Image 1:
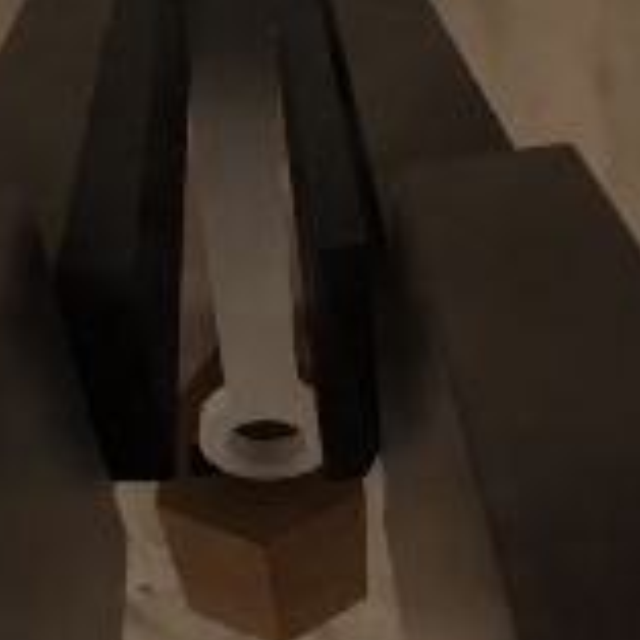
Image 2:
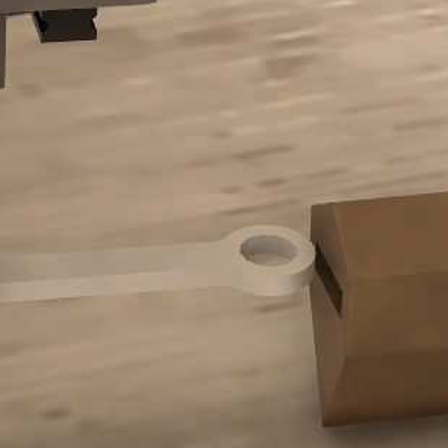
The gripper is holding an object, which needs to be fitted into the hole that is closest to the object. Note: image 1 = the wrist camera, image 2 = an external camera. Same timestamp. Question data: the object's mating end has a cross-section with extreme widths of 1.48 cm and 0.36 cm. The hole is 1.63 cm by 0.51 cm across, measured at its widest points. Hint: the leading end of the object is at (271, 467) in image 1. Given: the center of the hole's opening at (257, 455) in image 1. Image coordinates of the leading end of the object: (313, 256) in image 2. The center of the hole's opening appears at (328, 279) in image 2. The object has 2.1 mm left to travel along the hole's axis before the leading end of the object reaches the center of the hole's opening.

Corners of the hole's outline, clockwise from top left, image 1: (189, 443), (323, 433), (327, 465), (189, 476)
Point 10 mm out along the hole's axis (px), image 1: (249, 405)
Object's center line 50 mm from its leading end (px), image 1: (234, 128)
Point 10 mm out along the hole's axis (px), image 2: (266, 286)
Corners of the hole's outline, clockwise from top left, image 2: (316, 240), (342, 291), (341, 319), (315, 268)
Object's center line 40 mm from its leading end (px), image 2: (62, 275)
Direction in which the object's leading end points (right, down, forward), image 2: [0.98, -0.07, 0.21]
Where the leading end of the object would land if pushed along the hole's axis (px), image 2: (326, 255)
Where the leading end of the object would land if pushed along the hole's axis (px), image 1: (272, 476)

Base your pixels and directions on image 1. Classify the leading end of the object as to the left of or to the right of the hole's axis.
Right

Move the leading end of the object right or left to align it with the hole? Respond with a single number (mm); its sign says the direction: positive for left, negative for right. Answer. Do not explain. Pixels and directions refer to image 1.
1.4

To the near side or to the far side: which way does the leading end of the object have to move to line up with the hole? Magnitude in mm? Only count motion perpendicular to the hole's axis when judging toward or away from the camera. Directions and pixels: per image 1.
Far side, 3.6 mm

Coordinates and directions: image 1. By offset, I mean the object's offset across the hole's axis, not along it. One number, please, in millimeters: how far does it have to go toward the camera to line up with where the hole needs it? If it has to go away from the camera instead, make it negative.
-3.6 mm

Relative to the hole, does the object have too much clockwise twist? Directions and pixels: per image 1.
Yes.

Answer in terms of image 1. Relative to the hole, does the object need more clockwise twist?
No.

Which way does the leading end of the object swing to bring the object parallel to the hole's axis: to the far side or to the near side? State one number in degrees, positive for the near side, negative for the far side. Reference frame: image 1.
1

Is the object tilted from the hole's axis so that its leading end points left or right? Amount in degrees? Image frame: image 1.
Left, 1 degree
